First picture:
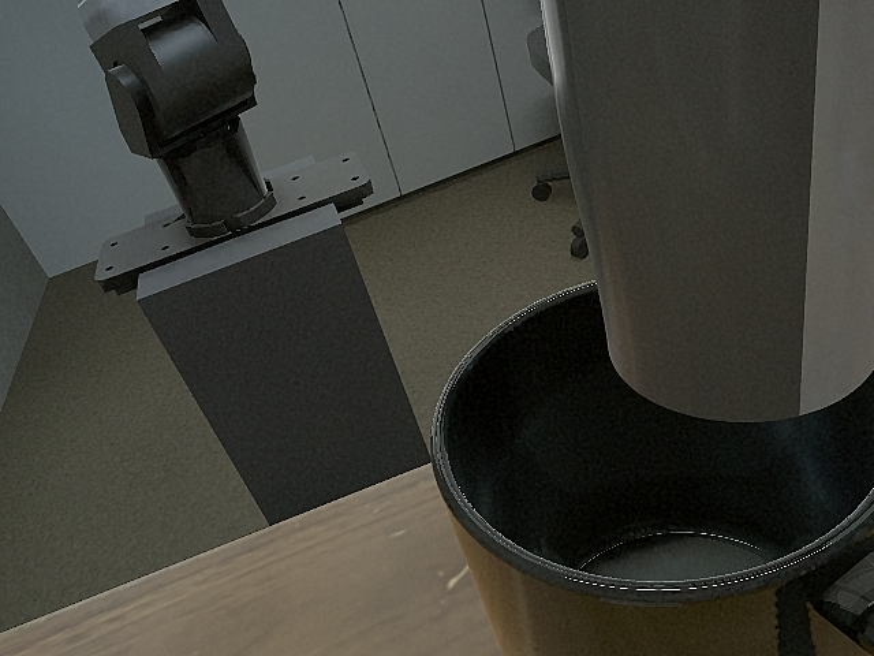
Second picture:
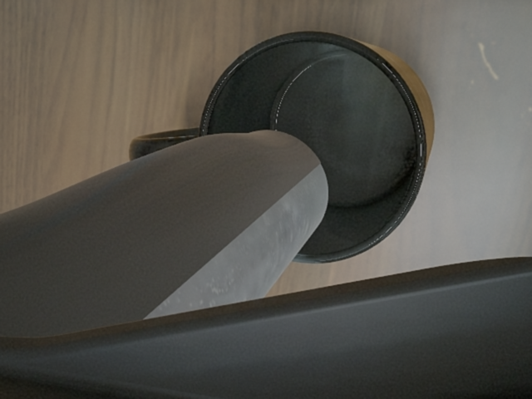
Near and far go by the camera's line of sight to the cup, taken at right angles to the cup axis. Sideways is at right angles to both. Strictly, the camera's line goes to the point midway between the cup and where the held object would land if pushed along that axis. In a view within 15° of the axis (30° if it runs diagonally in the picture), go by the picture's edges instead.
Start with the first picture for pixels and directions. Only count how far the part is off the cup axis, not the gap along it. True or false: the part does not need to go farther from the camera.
False
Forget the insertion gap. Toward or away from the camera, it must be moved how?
Away from the camera
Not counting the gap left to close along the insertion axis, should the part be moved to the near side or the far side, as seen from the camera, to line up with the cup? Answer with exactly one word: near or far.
far
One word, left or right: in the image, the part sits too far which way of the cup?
right
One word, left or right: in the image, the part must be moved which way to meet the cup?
left
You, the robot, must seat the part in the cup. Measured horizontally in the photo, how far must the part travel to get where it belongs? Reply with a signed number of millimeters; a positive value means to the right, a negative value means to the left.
-16.6 mm
